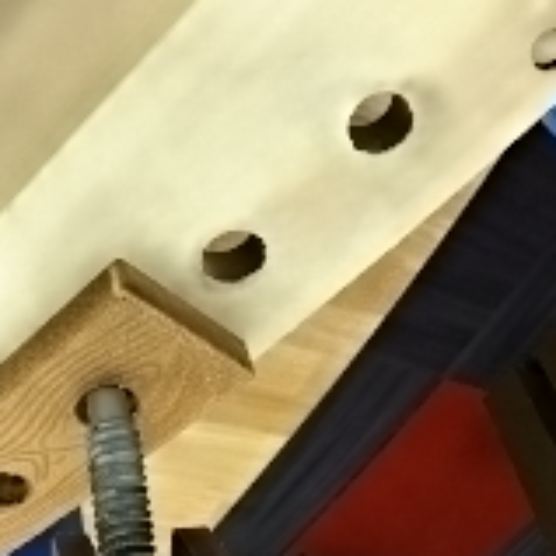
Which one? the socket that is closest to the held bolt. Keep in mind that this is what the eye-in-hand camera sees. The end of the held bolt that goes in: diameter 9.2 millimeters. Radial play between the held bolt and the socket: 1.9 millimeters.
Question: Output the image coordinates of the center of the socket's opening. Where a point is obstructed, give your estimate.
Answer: [107, 407]
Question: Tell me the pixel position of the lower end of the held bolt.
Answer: [106, 395]
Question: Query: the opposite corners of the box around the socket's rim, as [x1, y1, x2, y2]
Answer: [76, 386, 137, 427]
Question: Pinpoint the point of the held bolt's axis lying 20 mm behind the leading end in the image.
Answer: [118, 485]
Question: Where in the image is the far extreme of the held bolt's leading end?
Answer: [108, 405]
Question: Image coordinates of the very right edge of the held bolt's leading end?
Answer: [126, 392]
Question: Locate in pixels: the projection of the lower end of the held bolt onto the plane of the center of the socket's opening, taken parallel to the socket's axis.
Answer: [105, 386]
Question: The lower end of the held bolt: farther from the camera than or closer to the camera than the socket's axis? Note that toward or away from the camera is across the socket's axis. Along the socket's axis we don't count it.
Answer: Closer
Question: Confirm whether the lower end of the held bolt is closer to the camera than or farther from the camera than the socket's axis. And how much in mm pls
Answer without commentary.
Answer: 7 mm closer
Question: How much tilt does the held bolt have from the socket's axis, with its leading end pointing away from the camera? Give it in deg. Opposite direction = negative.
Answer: -13
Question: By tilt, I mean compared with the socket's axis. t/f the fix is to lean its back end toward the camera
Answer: true
